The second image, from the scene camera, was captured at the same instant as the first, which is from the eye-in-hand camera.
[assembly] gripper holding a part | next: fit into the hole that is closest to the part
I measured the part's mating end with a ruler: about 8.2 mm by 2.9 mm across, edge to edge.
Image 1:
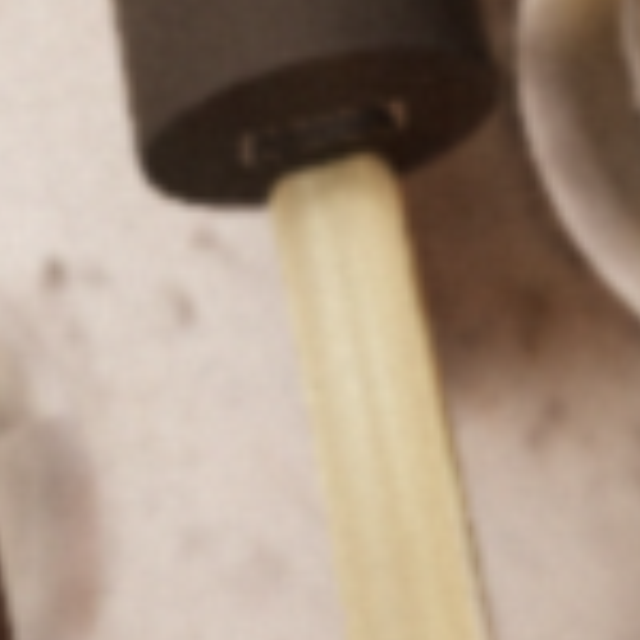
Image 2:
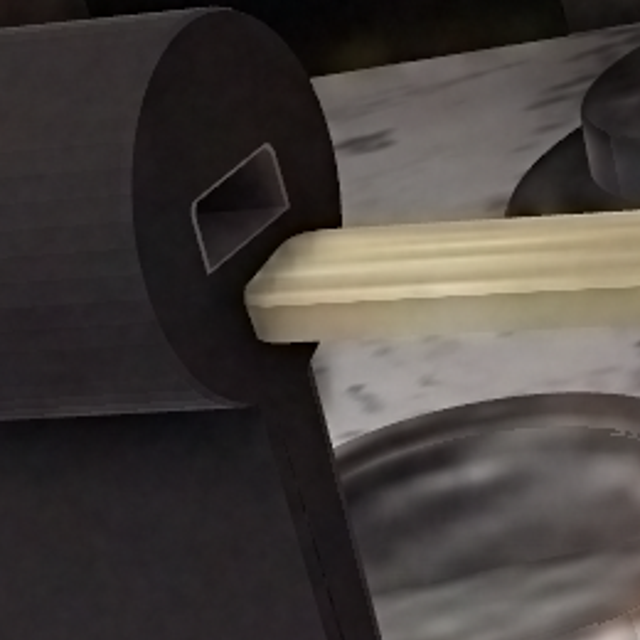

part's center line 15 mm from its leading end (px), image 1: (378, 420)
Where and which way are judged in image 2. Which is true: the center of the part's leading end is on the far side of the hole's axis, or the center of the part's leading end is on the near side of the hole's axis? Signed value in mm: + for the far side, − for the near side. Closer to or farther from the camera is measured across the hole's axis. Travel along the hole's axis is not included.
2
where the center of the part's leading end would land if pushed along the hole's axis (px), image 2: (262, 286)
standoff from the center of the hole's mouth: 1 mm
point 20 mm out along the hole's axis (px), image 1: (394, 471)
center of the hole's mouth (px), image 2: (239, 206)
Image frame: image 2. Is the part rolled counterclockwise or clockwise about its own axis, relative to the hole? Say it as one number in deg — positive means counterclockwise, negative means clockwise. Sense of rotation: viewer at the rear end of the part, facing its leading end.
7.9
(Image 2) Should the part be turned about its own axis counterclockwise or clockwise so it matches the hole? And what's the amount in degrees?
7.9° clockwise
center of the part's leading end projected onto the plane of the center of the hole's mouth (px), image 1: (328, 161)
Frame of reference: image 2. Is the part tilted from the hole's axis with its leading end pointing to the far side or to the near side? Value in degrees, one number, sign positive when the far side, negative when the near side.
0.8
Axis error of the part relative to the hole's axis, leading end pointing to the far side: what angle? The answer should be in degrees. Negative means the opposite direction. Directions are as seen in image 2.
0.8
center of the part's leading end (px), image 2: (272, 285)
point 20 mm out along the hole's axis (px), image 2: (546, 182)
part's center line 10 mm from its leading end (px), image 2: (422, 277)
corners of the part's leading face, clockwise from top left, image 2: (295, 228), (310, 271), (250, 343), (233, 300)
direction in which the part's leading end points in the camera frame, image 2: [-0.81, 0.05, 0.58]
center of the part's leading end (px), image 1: (330, 172)
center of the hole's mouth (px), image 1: (322, 131)
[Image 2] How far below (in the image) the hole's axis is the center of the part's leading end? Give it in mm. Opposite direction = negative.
5
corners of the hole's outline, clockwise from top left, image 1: (246, 137), (393, 102), (397, 126), (252, 161)
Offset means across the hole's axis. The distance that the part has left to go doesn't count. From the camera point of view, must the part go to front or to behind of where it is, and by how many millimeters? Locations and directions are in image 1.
To front, 5 mm
